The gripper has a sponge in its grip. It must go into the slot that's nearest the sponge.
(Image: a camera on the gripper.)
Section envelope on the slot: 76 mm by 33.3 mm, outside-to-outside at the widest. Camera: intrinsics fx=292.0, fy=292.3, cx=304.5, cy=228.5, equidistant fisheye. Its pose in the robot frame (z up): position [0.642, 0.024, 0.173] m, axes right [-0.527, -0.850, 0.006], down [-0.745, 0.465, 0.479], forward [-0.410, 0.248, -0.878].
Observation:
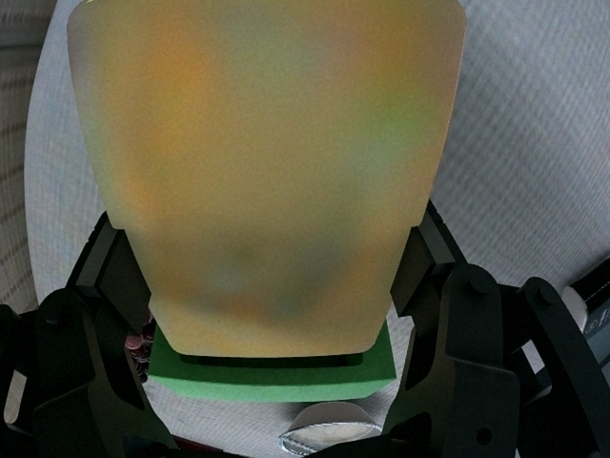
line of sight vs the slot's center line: 21 degrees
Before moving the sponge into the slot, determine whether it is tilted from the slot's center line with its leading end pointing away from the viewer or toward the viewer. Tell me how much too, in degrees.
11 degrees toward
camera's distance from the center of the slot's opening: 12.5 cm
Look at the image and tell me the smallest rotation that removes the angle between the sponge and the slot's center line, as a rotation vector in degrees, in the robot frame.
[-6, -9, -2]
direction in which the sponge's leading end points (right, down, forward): [-0.04, 0.79, 0.61]
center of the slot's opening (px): (271, 330)
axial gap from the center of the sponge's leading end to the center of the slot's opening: 10.7 mm
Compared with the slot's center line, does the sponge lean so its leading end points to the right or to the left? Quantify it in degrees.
1 degree right
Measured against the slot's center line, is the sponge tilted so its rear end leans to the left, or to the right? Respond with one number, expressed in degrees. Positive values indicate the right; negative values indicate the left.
-1
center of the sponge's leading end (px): (271, 324)
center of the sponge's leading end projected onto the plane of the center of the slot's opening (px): (272, 334)
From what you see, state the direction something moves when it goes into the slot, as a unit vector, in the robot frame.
[-0.75, 0.56, -0.34]
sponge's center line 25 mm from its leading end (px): (268, 281)
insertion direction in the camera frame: [-0.08, 0.66, 0.75]
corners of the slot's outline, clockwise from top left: (189, 292), (354, 295), (364, 365), (178, 362)
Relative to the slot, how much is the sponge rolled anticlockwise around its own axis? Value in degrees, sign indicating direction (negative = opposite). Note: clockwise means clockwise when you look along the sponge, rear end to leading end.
1
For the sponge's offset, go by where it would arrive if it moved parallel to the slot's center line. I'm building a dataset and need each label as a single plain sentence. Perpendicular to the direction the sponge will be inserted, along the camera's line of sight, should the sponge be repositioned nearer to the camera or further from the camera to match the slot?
It should be repositioned further from the camera.
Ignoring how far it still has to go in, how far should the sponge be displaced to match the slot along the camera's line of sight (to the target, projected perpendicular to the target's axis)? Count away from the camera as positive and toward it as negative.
+1.7 mm
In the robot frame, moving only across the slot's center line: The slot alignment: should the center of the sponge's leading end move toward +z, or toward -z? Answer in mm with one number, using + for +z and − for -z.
-1.6
